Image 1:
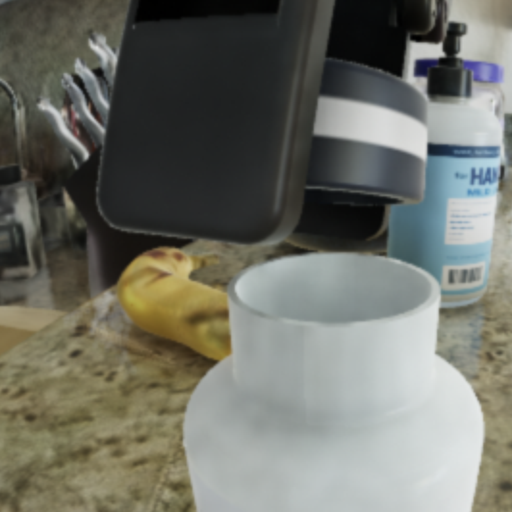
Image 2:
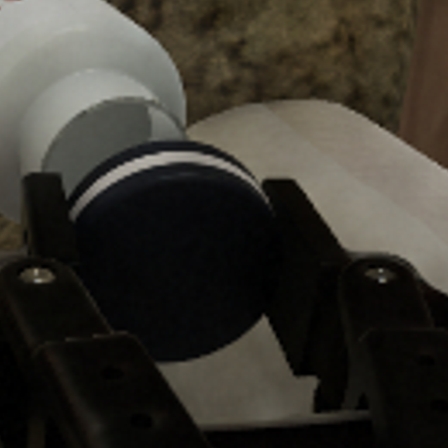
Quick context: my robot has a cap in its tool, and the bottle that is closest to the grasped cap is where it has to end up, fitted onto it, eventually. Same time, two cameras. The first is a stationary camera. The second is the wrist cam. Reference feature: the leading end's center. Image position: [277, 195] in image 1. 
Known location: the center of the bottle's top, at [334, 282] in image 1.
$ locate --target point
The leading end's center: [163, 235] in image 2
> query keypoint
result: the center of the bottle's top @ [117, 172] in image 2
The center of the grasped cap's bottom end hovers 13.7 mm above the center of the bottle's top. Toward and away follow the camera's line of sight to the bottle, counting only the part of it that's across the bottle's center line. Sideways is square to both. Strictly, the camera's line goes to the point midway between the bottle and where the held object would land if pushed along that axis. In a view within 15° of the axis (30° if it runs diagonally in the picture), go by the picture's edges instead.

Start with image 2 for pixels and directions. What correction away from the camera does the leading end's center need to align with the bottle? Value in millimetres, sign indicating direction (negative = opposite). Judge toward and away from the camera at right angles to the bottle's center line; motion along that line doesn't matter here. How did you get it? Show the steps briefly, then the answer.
Image 2: leading end at [163, 235], bottle at [117, 172]
Image 1: leading end at [277, 195], bottle at [334, 282]
Let g be the gap along the axis, d the offset away from image 2's camera, and s the offset to the right in image 2
s ≈ -1.1 mm
In image 2 it looks 14.5 mm out along the axis: 0.56 g + 0.83 d = 14.5
In image 1 it looks 12.1 mm out along the axis: 0.94 g - 0.14 d - 0.31 s = 12.1
Solving: g = 13.7 mm, d = 8.2 mm
Final answer: -8.2
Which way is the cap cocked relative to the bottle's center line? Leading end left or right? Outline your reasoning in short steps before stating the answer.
Leading end at [163, 235]
10 mm back along its center line: [172, 264]
If it were straight, that would be at [186, 262]
The difference has a component of 11.9 px left
At about 5.71 px/mm, that's 11.9 / 5.71 = 2.1 mm
Its tail end leans asin(2.1 / 10) = 12° that way, so its leading end points right
Final answer: Right
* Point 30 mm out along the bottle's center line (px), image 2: [183, 248]
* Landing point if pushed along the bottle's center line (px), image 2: [135, 202]
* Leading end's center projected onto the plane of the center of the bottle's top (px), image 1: [279, 288]
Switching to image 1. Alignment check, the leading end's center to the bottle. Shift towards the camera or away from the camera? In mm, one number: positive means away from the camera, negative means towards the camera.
+2.0
